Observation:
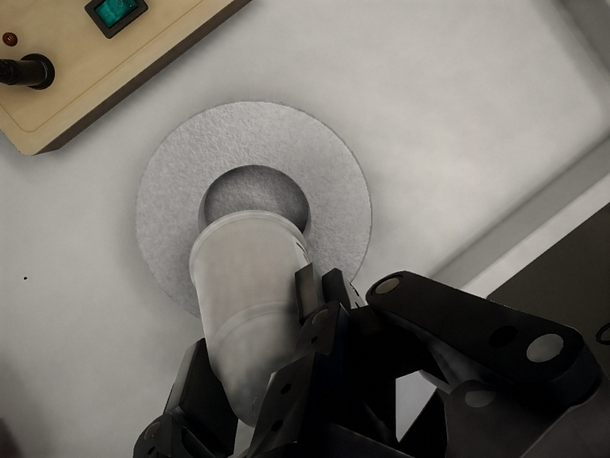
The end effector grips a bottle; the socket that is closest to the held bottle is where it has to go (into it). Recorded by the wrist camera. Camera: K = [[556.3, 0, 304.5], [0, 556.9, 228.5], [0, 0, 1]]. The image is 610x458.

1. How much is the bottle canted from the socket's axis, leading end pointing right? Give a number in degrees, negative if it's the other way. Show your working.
Leading end at (249, 261)
50 mm back along its center line: (268, 352)
If it were straight, that would be at (242, 310)
The difference has a component of 25.5 px right
At about 3.37 px/mm, that's 25.5 / 3.37 = 7.6 mm
Its rear end leans asin(7.6 / 50) = 9° that way, so its leading end points left
Answer: -9

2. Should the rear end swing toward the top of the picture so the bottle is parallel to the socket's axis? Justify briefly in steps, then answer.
Leading end at (249, 261)
50 mm back along its center line: (268, 352)
If it were straight, that would be at (242, 310)
The difference has a component of 46.5 px toward the bottom of the picture
At about 3.14 px/mm, that's 46.5 / 3.14 = 14.8 mm
Its rear end leans asin(14.8 / 50) = 17° that way, so its leading end points toward the top of the picture
Answer: yes

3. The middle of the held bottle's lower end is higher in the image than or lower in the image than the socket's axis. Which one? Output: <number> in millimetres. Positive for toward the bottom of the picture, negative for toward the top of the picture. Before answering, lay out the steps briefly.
Leading end at (249, 261), socket at (254, 221)
Gap along the axis ≈ 22.1 mm
Pushed straight in, it lands at (252, 246)
Its miss has a component of 25.2 px toward the bottom of the picture
Scale that way ≈ 2.34 px/mm
Offset = 25.2 / 2.34 = 10.8 mm
Answer: 10.8

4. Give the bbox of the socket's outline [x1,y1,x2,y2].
[197, 164, 311, 275]

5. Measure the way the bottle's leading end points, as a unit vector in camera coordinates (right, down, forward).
[-0.20, -0.50, 0.84]

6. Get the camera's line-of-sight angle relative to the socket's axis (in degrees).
12

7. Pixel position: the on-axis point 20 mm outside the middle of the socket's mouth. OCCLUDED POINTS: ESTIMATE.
(253, 232)
